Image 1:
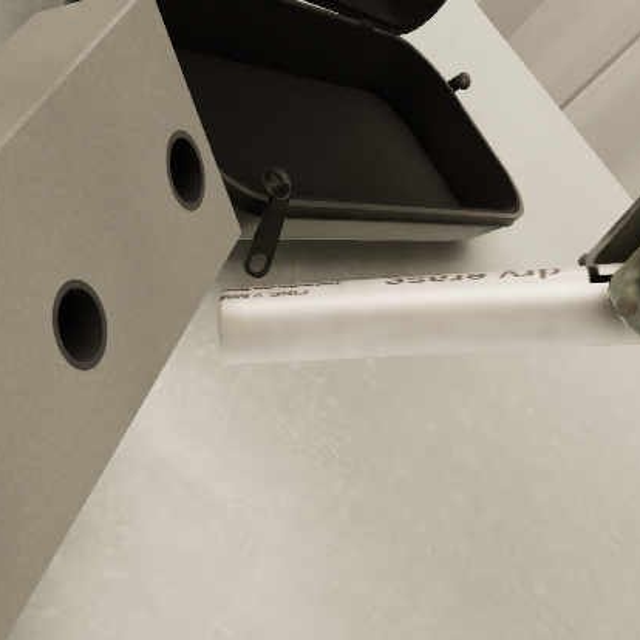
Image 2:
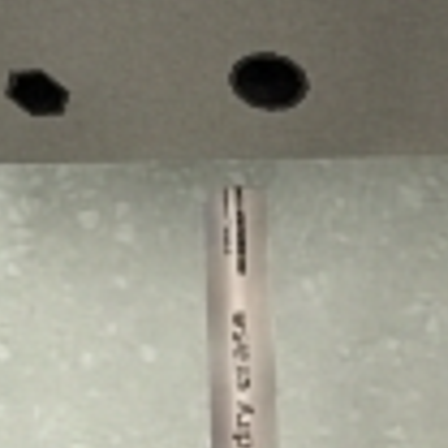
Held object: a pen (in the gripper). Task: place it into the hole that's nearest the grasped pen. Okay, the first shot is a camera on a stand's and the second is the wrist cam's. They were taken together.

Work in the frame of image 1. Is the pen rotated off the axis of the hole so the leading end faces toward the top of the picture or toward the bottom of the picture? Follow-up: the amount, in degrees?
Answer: Up, 1 degree
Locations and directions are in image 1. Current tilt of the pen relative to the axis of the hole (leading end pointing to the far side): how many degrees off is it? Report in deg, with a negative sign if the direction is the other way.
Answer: -16
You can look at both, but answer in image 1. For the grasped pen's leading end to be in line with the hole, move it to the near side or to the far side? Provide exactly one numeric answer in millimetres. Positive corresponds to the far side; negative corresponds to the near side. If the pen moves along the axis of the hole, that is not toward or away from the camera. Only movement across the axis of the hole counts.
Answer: -0.2
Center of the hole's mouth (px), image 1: (80,325)
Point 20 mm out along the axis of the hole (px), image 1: (197,315)
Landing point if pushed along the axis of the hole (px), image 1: (83,338)
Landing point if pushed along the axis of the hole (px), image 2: (265,89)
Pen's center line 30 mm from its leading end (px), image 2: (242,372)
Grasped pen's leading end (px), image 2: (234,201)
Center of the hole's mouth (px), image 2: (268,82)
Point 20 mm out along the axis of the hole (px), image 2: (243,174)
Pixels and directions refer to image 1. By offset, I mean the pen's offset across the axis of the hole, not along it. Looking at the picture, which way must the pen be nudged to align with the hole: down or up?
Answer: Up
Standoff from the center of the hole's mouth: 24.0 mm
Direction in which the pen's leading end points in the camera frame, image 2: [0.02, -0.93, 0.36]
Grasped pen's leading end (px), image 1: (224,327)
